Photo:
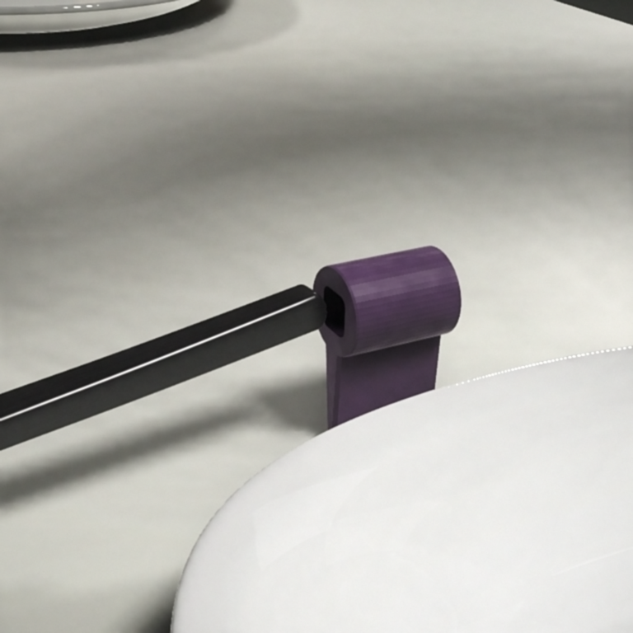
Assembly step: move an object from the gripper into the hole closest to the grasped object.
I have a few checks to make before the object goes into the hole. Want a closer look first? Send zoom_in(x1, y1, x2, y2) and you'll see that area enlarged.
zoom_in(150, 150, 390, 390)
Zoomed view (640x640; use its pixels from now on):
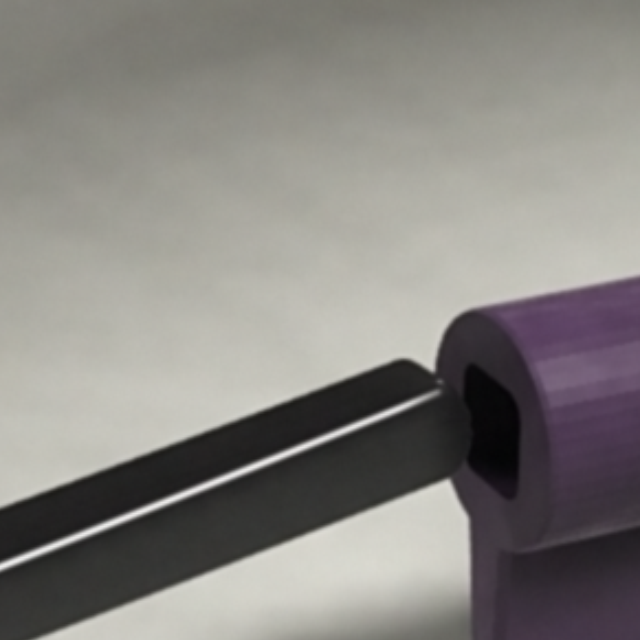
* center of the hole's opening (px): (490, 431)
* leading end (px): (451, 408)
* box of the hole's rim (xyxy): [461, 355, 521, 509]
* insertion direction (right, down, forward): [0.88, -0.19, 0.43]
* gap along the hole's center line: 3 mm
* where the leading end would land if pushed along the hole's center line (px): (485, 401)

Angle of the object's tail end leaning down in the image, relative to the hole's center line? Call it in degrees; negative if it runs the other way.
8.1

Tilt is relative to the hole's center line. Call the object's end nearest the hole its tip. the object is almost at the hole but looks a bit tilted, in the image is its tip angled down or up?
its tip is angled up.

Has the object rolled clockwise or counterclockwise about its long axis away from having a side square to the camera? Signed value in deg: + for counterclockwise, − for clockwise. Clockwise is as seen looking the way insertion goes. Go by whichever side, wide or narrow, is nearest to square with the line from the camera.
-30.6

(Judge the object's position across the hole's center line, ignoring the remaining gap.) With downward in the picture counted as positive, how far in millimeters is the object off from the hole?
-3 mm

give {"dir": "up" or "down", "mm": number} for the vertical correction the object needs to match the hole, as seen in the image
{"dir": "down", "mm": 3}

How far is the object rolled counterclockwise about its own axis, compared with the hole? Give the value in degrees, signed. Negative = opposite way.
1.7
